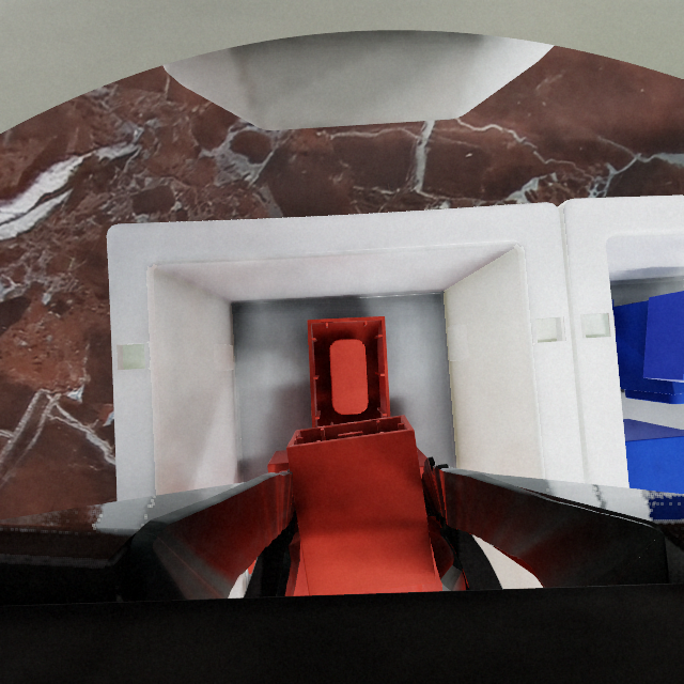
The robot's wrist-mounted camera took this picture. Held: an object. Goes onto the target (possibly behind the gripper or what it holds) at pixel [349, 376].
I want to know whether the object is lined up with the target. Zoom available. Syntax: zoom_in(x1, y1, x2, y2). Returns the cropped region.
zoom_in(200, 250, 610, 660)
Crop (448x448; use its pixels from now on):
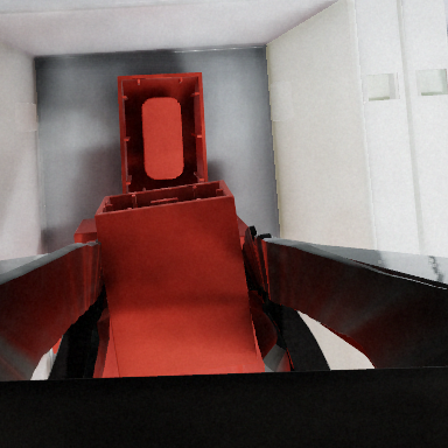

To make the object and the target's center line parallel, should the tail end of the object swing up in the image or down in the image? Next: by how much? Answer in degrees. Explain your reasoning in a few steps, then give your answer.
Leading end at (174, 258)
10 mm back along its center line: (175, 277)
If it were straight, that would be at (177, 273)
The difference has a component of 3.3 px down in the image
At about 4.25 px/mm, that's 3.3 / 4.25 = 0.8 mm
Its tail end leans asin(0.8 / 10) = 5° that way, so its leading end points up in the image
Answer: Up, 5 deg

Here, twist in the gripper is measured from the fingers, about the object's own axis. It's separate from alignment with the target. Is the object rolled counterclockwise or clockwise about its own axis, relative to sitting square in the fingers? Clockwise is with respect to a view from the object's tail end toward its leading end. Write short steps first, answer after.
Across its leading end, its midline runs from (115, 266) to (234, 250)
Square in the fingers, that would run from (114, 261) to (234, 256)
So it's rolled about 5° counterclockwise
Answer: Counterclockwise

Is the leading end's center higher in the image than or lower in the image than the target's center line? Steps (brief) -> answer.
Leading end at (174, 258), target at (163, 138)
Gap along the axis ≈ 39.3 mm
Pushed straight on, it lands at (165, 220)
Its miss has a component of 82.0 px down in the image
Scale that way ≈ 2.73 px/mm
Offset = 82.0 / 2.73 = 30.0 mm
Answer: Lower

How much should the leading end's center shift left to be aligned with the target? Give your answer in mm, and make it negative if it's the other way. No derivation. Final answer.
1.1

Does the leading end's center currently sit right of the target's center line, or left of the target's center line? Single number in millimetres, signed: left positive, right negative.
-1.1

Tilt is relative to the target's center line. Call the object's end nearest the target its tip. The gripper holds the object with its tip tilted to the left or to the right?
The tip is tilted to the right.

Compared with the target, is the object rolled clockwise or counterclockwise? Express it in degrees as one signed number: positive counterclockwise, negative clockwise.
6

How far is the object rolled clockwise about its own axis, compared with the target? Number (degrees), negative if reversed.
-6

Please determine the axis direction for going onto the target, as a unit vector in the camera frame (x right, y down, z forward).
[-0.03, 0.05, 1.00]
